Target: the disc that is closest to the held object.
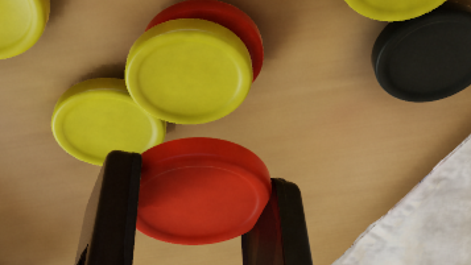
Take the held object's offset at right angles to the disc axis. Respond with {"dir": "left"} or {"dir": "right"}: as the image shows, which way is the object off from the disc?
{"dir": "right"}
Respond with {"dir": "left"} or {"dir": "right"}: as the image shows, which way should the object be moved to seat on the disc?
{"dir": "left"}
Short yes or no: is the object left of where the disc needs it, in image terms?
No
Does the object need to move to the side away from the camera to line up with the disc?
No
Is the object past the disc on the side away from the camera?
Yes
